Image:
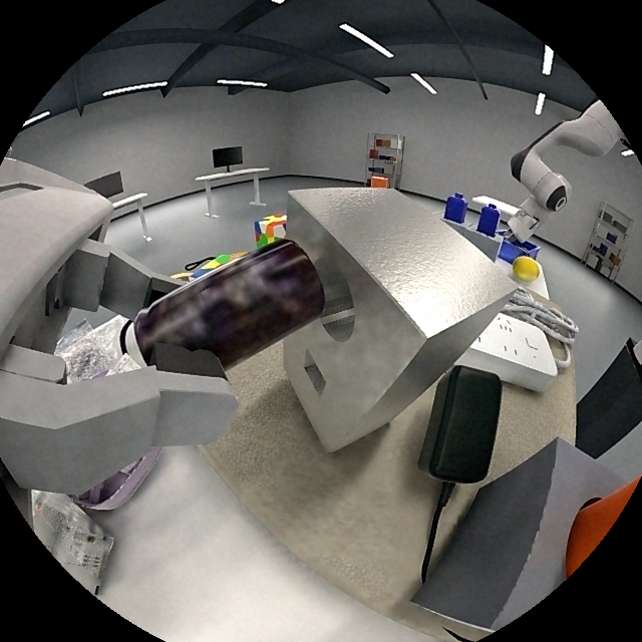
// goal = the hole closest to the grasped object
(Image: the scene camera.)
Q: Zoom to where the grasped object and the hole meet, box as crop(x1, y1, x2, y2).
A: crop(150, 120, 440, 410)
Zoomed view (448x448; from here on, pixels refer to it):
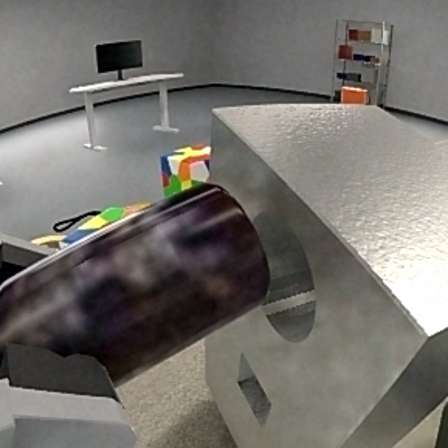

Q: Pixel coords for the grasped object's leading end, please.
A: (234, 242)

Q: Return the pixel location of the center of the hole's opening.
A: (277, 278)

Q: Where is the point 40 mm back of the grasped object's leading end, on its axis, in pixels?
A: (53, 338)

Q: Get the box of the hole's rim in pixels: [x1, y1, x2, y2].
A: [247, 211, 315, 343]

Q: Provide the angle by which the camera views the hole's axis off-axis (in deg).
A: 64.6°

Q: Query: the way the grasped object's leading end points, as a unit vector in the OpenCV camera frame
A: [0.82, -0.47, 0.33]

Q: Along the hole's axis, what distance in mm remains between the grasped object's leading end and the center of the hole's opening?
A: 7.6 mm

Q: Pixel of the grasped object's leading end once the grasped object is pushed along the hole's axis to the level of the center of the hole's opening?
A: (267, 235)

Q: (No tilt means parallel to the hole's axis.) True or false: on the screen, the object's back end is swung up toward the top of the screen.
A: False

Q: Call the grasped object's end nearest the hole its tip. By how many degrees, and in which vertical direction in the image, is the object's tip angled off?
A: 12.0° up
